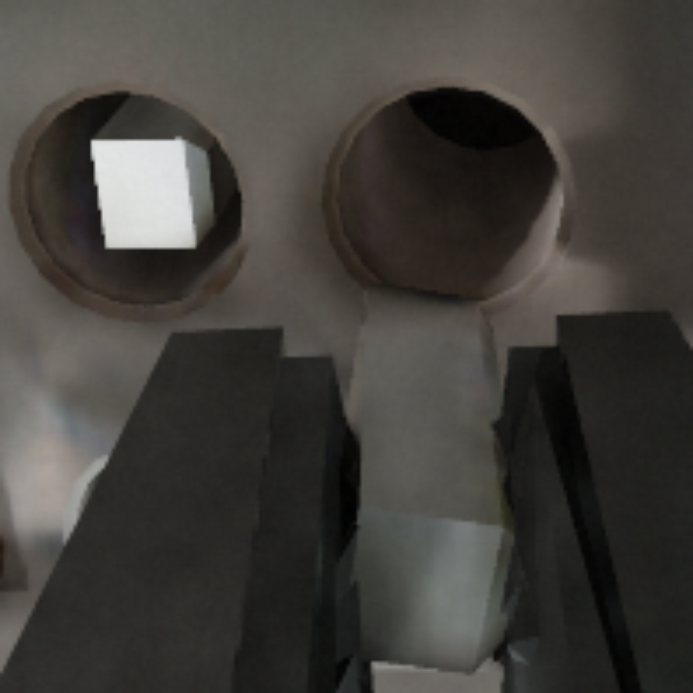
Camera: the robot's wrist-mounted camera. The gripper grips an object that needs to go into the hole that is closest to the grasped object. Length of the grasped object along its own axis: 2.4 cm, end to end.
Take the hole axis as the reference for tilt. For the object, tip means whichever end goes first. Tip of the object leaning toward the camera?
No

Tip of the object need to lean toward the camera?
Yes

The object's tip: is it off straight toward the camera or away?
Away, by 4°.

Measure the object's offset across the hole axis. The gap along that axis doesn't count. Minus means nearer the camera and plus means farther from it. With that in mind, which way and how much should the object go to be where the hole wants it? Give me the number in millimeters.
-3 mm

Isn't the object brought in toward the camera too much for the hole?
No

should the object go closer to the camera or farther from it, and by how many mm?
closer to the camera, 3 mm

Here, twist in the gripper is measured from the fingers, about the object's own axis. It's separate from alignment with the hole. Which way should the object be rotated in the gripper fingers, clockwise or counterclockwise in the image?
Counterclockwise

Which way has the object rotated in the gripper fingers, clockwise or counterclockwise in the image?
Clockwise

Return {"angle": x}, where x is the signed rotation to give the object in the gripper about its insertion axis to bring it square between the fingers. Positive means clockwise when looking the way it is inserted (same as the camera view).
{"angle": -12}

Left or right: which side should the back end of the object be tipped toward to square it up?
Left
